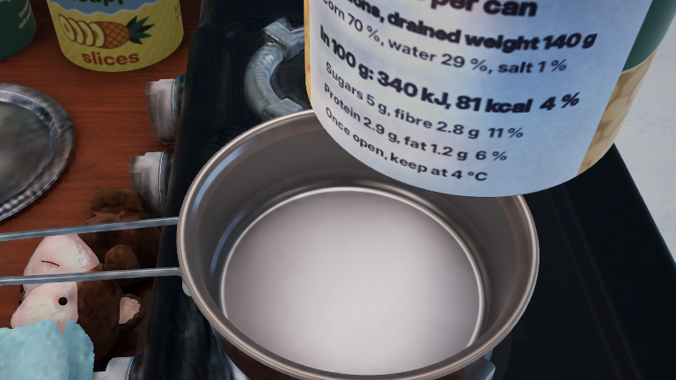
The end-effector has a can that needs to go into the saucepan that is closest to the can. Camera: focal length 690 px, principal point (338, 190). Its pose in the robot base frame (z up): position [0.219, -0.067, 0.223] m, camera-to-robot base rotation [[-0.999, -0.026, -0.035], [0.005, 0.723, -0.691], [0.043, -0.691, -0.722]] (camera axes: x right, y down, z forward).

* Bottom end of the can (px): (462, 77)
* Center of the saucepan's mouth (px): (359, 223)
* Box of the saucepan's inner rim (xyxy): [192, 114, 528, 376]
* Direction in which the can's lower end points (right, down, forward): [-0.01, 0.63, 0.78]
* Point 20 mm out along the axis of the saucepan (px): (364, 171)
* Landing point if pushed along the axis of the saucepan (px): (427, 239)

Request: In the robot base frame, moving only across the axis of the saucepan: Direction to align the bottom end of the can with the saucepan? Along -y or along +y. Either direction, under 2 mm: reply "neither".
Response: -y

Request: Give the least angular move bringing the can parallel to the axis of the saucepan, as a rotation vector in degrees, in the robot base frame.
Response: [5, -2, 0]

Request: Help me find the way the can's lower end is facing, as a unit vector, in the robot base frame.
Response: [-0.03, -0.08, -1.00]

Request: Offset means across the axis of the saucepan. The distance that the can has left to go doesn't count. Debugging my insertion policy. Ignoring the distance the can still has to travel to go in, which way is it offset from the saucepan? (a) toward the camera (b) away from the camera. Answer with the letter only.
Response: a

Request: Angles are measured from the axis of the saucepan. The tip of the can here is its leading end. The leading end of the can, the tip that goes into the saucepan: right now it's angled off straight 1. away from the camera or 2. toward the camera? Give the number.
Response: 1

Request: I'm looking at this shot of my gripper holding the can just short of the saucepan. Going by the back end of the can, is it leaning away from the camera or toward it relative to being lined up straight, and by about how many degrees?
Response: Toward the camera, 5°

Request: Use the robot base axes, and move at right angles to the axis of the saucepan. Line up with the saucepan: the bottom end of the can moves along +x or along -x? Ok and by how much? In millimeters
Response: 18 mm +x
